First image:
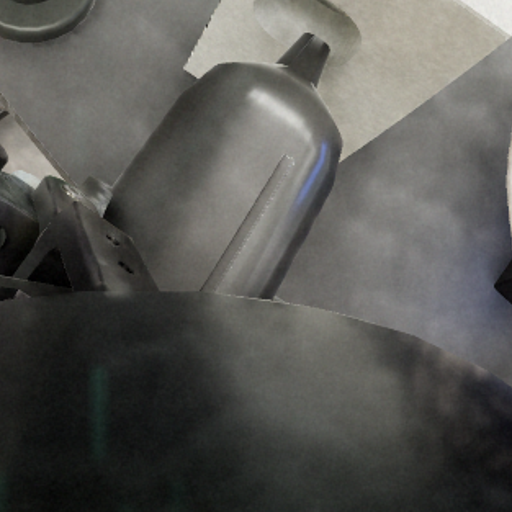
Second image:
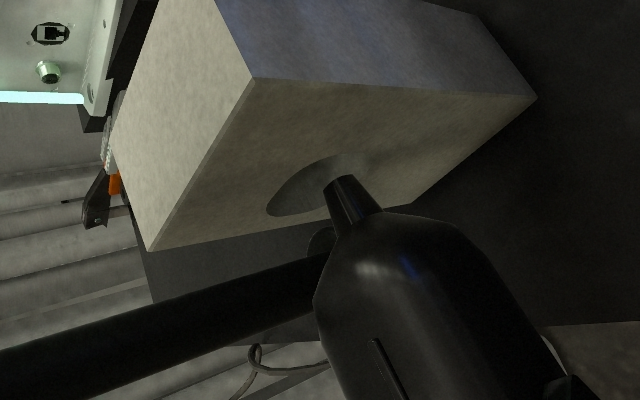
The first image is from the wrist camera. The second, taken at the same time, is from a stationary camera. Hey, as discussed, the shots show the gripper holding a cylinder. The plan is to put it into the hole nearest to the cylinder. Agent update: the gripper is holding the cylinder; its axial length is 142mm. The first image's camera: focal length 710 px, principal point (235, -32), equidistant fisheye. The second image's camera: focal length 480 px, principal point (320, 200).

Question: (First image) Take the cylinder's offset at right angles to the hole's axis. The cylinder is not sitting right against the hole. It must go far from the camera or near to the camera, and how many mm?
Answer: Near to the camera, by 2.2 mm.

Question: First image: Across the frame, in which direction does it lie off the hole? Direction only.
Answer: right

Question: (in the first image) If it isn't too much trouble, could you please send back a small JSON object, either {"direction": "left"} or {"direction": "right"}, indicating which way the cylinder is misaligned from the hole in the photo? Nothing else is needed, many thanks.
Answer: {"direction": "right"}

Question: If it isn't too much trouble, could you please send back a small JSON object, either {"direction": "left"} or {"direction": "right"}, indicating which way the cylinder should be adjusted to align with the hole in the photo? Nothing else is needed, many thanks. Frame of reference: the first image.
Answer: {"direction": "left"}
